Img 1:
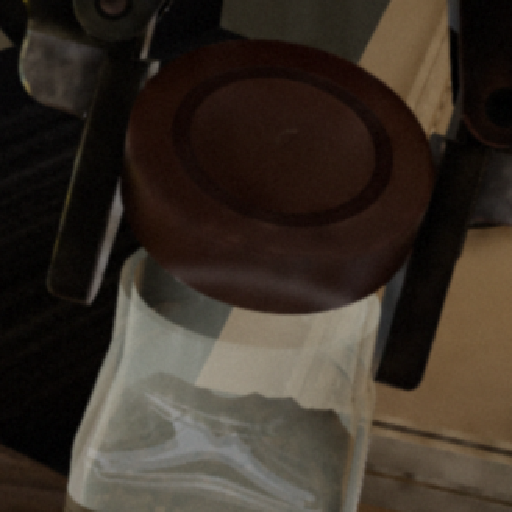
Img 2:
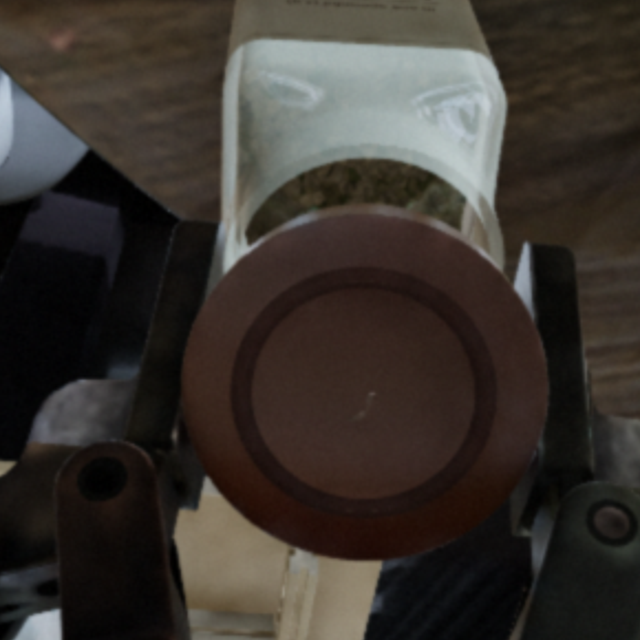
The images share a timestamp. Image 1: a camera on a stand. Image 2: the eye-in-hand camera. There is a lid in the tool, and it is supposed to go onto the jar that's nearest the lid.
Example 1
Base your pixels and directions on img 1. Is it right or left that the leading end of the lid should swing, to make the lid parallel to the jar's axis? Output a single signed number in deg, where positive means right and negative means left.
4
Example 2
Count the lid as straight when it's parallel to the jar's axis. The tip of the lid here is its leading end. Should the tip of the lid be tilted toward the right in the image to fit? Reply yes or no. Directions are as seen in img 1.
yes
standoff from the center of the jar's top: 11.3 mm
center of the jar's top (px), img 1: [251, 290]
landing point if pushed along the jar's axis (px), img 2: [359, 317]
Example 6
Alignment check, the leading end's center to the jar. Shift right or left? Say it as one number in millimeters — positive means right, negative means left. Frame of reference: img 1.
-0.4
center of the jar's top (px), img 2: [363, 270]
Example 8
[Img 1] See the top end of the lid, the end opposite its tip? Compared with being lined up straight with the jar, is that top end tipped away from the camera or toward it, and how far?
Toward the camera, 23 degrees.
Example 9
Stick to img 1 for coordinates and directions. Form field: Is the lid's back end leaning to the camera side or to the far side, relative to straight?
The back end leans 23° to the camera side.
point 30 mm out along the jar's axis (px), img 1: [280, 102]
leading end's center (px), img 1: [268, 199]
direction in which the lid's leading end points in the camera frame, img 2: [0.06, -0.22, 0.97]
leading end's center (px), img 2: [364, 367]
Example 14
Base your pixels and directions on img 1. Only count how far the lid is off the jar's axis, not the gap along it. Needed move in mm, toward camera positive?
7.9 mm
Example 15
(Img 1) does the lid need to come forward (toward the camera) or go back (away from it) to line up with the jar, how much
forward, 7.9 mm
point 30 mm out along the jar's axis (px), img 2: [377, 418]
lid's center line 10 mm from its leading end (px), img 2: [362, 390]
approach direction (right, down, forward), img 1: [-0.12, 0.92, 0.38]
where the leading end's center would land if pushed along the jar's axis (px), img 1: [257, 268]
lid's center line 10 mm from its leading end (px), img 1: [280, 153]
